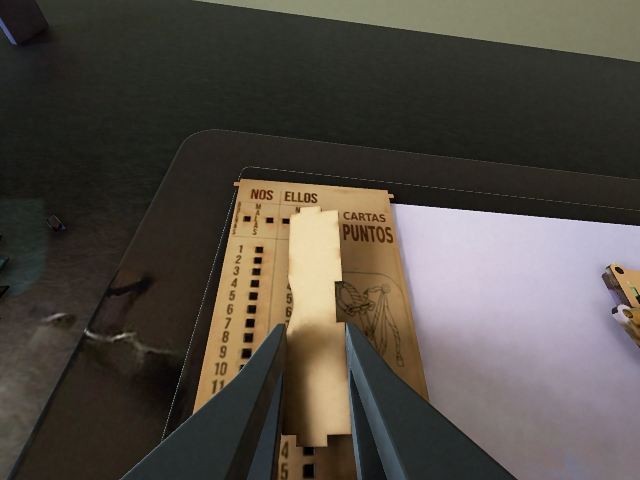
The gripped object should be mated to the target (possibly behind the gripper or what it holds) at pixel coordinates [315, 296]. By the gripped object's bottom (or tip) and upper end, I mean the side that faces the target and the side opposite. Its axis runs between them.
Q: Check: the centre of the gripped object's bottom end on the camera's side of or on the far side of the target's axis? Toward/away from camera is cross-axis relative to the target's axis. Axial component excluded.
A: Camera's side

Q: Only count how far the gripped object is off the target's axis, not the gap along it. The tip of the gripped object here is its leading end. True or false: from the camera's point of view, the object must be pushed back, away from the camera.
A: True

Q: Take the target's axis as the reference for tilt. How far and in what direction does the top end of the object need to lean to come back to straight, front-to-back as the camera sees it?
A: 8.3° away from the camera

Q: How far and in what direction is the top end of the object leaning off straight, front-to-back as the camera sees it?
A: 8.3° toward the camera

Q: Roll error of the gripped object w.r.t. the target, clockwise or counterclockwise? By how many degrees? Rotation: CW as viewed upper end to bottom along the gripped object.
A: 0.3° counterclockwise

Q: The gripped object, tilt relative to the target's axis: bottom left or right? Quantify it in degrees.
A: 11.5° right

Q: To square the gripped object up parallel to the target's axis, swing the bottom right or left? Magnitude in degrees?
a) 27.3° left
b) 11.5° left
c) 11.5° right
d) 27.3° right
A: b
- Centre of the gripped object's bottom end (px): [315, 304]
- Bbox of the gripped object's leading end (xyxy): [283, 208, 352, 446]
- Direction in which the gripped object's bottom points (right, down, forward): [0.12, 0.50, 0.86]
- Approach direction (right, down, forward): [-0.11, 0.59, 0.80]
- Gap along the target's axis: 10.8 mm
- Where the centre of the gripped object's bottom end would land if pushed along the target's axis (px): [313, 315]
